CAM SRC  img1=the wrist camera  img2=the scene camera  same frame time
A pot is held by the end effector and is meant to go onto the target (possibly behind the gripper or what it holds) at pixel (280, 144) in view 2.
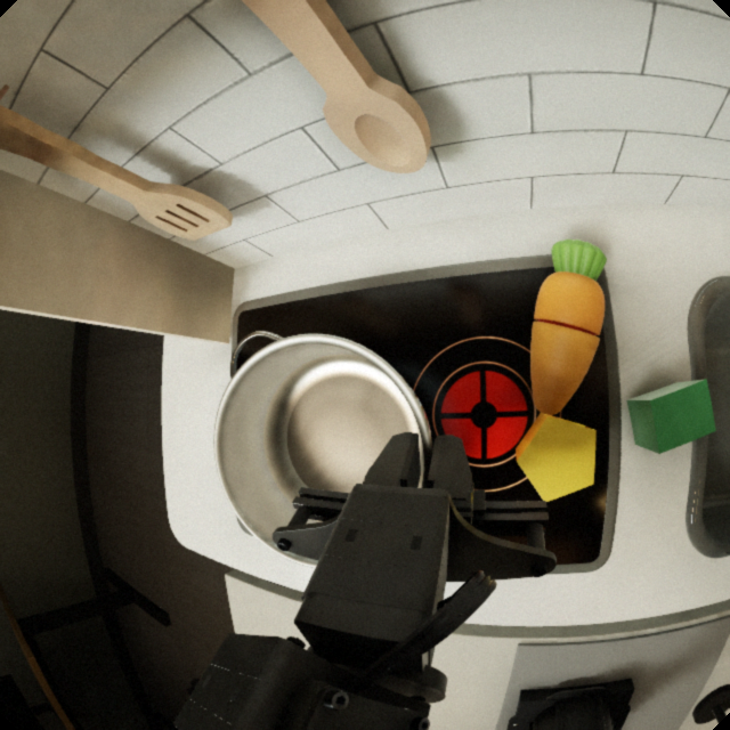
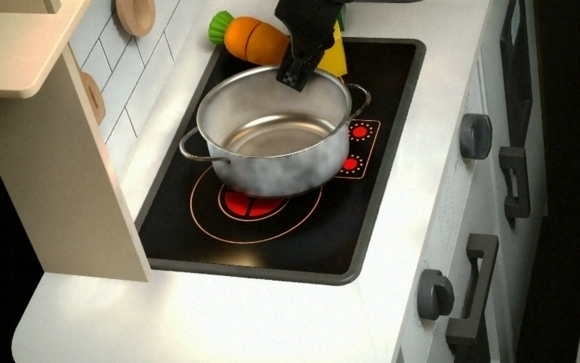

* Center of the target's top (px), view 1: [391, 424]
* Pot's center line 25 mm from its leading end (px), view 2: [278, 135]
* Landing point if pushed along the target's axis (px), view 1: [351, 441]
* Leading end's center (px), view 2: [281, 160]
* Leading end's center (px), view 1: [344, 442]
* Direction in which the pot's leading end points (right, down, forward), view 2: [0.12, 0.77, 0.63]
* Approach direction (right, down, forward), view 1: [0.40, 0.09, 0.91]

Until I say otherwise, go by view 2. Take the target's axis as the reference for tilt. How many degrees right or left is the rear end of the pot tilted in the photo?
5° right.

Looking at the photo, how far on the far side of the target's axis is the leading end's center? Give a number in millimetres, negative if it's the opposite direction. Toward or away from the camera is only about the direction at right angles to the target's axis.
-29.8

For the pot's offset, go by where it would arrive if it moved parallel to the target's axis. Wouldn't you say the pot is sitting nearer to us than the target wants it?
Yes

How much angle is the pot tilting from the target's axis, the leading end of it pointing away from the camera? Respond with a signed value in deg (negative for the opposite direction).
-5

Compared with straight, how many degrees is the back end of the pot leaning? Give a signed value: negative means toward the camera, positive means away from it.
+5°
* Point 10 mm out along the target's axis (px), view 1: [386, 425]
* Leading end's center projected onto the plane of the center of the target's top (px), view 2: [284, 168]
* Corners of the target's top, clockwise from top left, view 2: [226, 38], [418, 43], [347, 275], [127, 256]

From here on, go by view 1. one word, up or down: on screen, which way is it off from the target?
down

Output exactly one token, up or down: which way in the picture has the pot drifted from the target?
down
